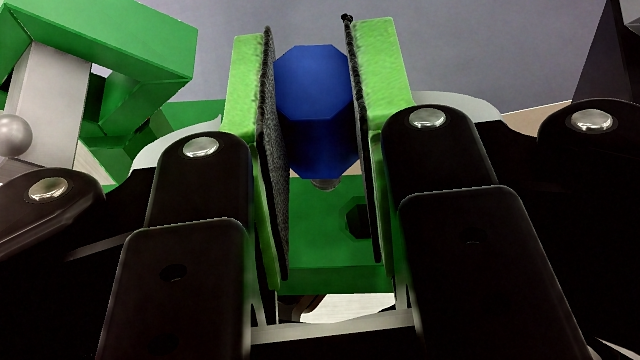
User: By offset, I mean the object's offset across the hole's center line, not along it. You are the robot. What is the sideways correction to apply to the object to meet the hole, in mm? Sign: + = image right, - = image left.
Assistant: +6.3 mm
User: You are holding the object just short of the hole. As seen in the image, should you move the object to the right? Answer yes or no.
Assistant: Yes
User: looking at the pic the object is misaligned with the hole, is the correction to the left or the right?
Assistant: to the right
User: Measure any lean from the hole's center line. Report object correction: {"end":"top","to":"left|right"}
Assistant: {"end":"top","to":"left"}
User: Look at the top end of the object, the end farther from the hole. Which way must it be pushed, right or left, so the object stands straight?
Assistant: Left
